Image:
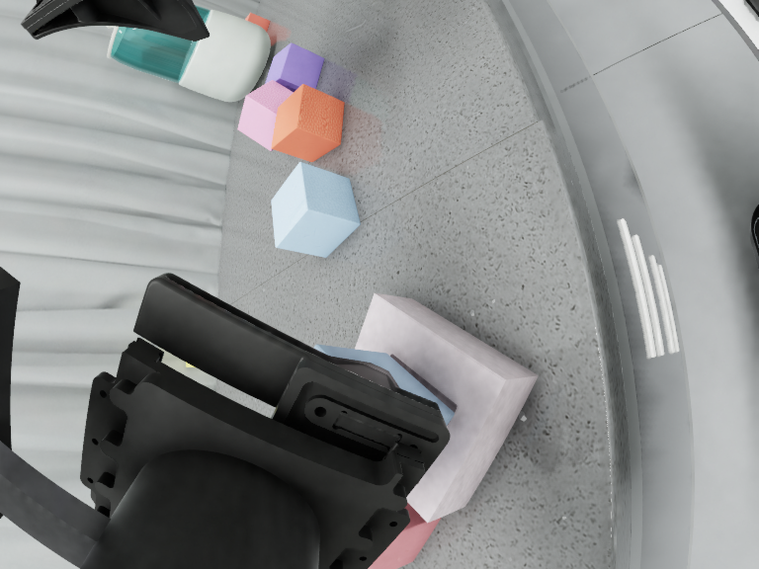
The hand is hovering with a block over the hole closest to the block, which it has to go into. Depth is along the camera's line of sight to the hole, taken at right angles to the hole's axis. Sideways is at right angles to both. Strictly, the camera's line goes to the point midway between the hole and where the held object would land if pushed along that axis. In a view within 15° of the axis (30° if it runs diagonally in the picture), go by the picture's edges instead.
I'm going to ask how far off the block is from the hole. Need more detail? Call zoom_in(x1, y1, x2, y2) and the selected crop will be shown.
zoom_in(280, 260, 540, 520)
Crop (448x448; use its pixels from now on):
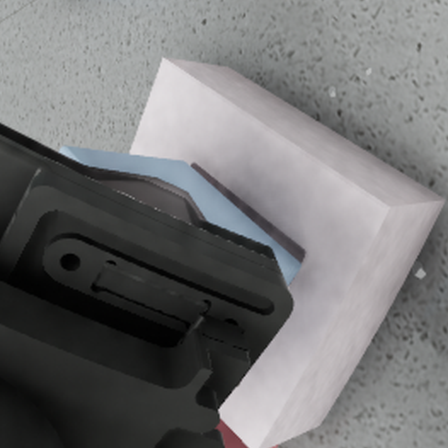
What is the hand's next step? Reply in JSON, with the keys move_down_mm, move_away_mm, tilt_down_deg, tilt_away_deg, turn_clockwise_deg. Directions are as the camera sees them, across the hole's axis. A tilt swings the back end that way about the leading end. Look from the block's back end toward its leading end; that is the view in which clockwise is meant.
{"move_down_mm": 0.0, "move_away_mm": 0.0, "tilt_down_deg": 1, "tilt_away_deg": 11, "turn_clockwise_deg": -5}
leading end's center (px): (197, 276)
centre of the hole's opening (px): (214, 273)
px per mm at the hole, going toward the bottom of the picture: 2.9
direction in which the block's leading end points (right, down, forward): [0.63, 0.21, 0.75]
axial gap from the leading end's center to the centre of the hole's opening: 7.9 mm
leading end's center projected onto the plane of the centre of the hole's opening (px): (214, 273)
